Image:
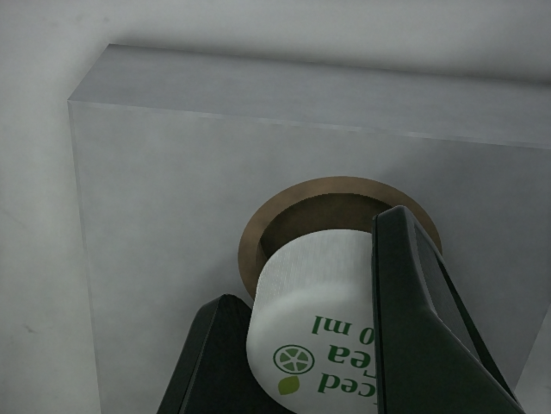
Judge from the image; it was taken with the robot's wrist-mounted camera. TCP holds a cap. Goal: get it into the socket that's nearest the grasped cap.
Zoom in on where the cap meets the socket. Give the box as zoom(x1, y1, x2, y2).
zoom(210, 134, 490, 414)
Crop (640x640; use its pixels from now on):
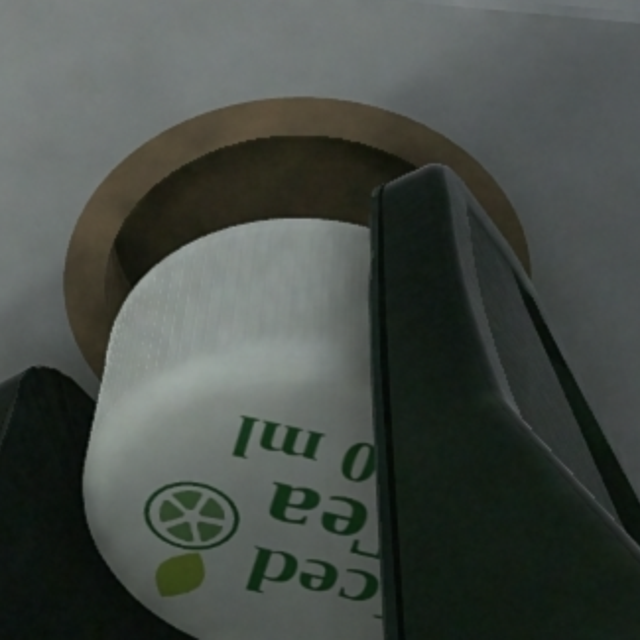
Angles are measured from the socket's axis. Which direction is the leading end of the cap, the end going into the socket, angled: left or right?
right
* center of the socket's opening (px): (294, 296)
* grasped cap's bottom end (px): (304, 380)
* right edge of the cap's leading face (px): (509, 383)
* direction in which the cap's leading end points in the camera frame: [0.13, -0.54, 0.83]
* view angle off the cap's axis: 41°
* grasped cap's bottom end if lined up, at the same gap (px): (298, 381)
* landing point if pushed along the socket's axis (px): (300, 295)
